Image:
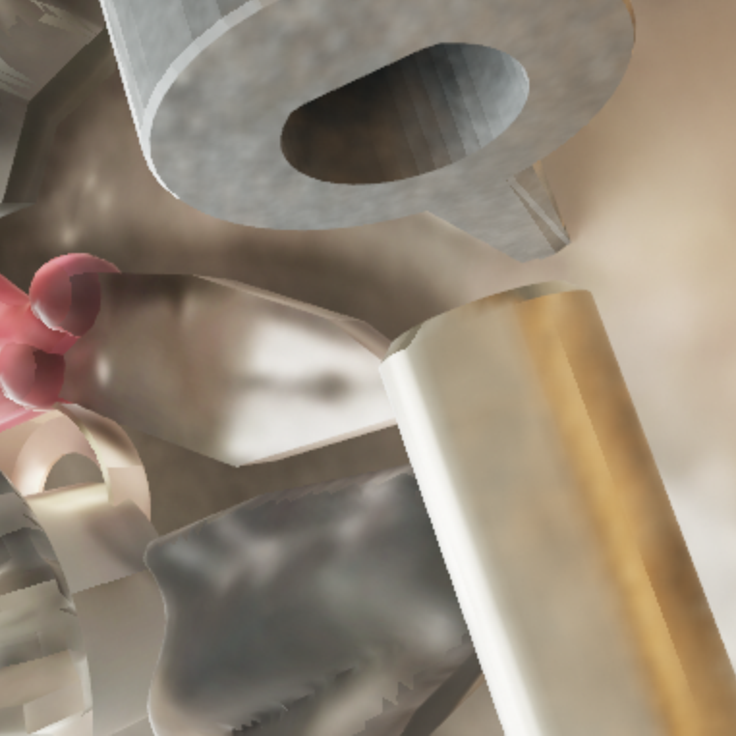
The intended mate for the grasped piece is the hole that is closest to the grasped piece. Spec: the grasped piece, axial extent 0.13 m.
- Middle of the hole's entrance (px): [409, 122]
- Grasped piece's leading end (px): [481, 317]
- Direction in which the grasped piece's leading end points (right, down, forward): [-0.35, -0.93, 0.10]
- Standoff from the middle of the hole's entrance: 19 mm
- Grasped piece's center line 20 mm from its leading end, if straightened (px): [556, 532]
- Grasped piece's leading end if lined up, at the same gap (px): [475, 313]
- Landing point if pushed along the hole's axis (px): [417, 132]

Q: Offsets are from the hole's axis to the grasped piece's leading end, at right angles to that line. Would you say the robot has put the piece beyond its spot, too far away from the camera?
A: Yes

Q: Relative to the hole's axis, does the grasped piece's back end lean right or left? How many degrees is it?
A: 1 deg right

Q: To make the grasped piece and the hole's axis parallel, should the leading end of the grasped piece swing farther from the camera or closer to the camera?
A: Farther
